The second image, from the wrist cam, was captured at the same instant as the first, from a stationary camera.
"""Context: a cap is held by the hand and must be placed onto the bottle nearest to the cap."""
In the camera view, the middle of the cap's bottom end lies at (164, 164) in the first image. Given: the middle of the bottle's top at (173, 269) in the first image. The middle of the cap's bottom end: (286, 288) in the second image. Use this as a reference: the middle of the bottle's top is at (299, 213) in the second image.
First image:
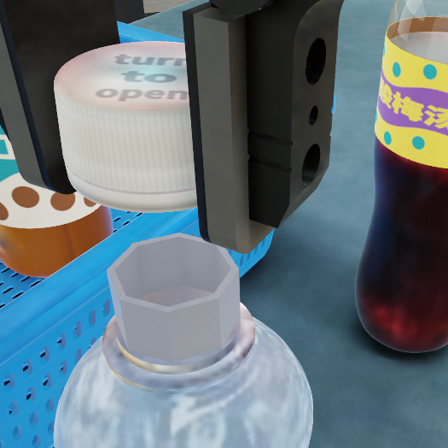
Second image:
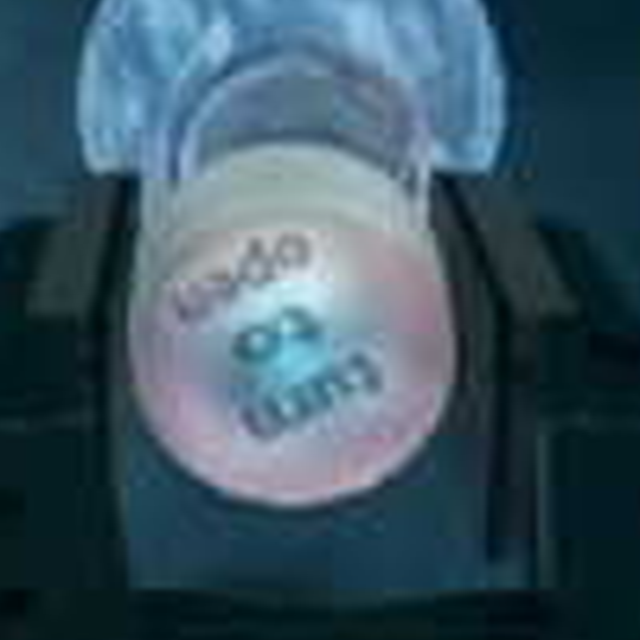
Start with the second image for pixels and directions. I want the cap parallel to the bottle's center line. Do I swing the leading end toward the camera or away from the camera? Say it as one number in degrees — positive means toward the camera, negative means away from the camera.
1
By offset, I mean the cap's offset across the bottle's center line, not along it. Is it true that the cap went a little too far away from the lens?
No
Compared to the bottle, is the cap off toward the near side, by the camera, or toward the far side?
Toward the near side, 2.0 mm.
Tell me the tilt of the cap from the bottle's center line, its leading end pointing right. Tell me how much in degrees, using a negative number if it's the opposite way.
-1
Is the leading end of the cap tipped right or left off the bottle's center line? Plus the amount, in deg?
1 degree left
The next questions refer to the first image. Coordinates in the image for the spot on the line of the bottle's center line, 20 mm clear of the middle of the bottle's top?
(164, 183)
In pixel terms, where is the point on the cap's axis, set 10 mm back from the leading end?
(157, 111)
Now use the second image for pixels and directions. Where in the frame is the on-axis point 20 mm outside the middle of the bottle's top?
(304, 284)
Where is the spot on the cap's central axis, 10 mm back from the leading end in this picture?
(290, 331)
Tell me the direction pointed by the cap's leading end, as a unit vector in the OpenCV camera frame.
[0.00, -0.23, 0.97]
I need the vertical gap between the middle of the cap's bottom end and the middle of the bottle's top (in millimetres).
25.2
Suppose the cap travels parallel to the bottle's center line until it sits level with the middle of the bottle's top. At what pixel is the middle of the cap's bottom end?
(282, 198)
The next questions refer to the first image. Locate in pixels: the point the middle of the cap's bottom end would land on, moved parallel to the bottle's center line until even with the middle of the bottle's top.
(176, 277)
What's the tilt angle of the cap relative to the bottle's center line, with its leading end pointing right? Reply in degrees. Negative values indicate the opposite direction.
1
